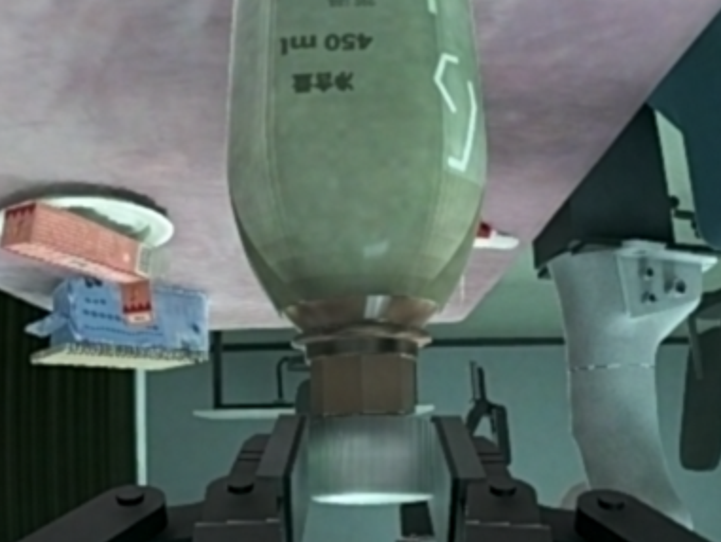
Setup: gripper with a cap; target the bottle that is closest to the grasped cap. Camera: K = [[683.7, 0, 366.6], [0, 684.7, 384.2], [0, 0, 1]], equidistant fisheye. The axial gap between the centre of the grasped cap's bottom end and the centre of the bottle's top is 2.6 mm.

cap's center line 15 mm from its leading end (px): (372, 493)
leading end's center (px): (371, 426)
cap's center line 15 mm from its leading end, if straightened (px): (373, 493)
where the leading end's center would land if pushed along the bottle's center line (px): (371, 415)
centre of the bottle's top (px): (363, 415)
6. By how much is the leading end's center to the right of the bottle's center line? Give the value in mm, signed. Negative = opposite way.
1.7
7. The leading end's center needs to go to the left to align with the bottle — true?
yes
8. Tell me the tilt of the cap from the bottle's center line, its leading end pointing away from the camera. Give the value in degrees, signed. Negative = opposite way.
9
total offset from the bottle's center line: 1.7 mm
